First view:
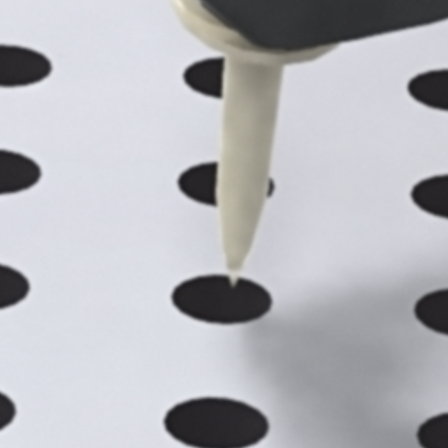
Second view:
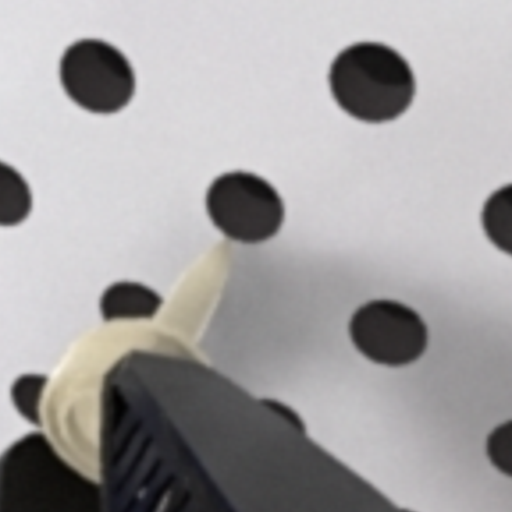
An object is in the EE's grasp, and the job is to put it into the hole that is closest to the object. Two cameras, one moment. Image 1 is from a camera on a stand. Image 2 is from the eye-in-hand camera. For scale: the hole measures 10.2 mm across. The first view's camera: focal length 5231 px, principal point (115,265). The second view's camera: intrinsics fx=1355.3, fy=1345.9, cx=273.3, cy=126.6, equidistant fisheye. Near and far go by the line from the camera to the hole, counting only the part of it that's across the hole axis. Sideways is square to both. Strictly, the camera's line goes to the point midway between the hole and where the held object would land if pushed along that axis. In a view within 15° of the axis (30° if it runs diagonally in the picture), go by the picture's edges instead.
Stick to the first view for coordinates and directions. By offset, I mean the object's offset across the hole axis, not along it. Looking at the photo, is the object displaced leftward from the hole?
No

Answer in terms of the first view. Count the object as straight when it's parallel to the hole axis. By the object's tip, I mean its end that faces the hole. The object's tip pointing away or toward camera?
away

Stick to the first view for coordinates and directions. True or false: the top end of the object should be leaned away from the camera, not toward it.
True

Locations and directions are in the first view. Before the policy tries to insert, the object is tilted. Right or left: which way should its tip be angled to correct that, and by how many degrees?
Right, 2 degrees

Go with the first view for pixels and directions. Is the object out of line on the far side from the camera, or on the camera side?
On the camera side, 2.5 mm.

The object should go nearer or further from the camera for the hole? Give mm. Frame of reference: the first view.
Further, 2.5 mm.
